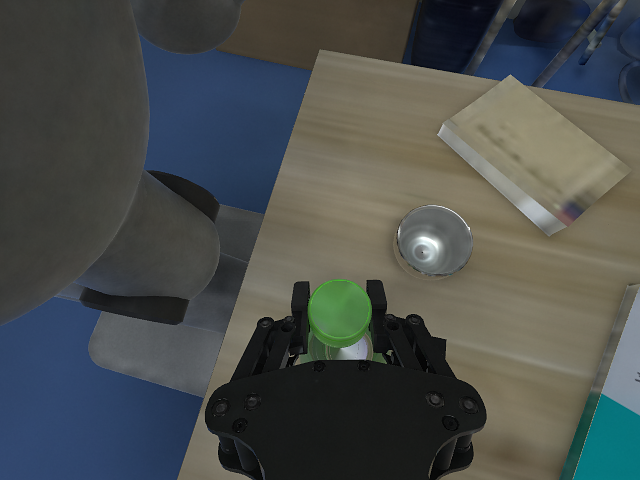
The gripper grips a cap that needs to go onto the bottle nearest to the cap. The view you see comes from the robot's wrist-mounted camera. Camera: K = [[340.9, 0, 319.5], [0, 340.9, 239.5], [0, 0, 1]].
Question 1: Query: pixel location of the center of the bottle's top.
(350, 350)
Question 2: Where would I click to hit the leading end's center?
(338, 317)
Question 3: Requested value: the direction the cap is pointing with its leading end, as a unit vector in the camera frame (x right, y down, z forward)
[0.05, 0.45, 0.89]
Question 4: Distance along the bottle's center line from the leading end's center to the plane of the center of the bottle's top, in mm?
Hard to tell when looking along the axis: about 8 to 28 mm. A look from the side would help.
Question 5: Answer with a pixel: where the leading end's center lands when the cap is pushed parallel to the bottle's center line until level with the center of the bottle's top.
(338, 319)
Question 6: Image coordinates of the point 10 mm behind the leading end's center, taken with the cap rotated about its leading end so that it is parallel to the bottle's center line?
(339, 315)
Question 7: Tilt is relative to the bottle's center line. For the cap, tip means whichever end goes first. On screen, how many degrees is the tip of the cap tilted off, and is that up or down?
9°, down
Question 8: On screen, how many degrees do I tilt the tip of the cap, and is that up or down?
9°, up
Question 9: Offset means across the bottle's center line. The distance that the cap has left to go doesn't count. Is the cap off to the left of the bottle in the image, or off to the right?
It's off to the left.
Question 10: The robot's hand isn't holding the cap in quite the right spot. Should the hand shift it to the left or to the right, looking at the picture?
It should shift it to the right.
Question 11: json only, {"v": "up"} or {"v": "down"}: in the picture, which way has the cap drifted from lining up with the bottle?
{"v": "up"}
